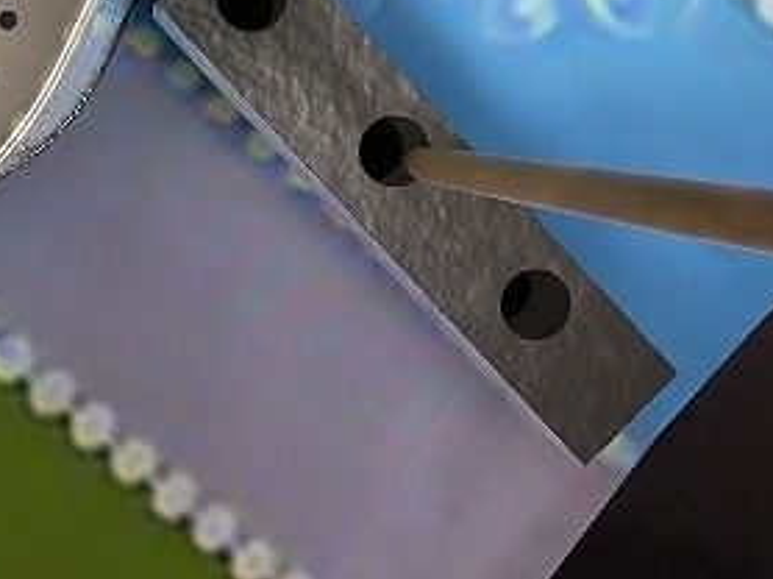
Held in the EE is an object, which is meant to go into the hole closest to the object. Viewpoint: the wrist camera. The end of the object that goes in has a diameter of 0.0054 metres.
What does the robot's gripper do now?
Swing the object's rear end 9° left, pivoting on its leading end. Shift the object 0.0028 m left. Then guide it straight in.
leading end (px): (415, 162)
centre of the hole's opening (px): (394, 151)
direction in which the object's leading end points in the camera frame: [-0.31, 0.04, 0.95]

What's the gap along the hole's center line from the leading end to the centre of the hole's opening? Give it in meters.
Hard to tell when looking along the axis: roughly 0.0000 to 0.0190 m. A look from the side would settle it.
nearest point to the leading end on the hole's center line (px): (396, 151)
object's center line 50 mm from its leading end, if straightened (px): (466, 170)
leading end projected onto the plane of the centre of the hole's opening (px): (413, 162)
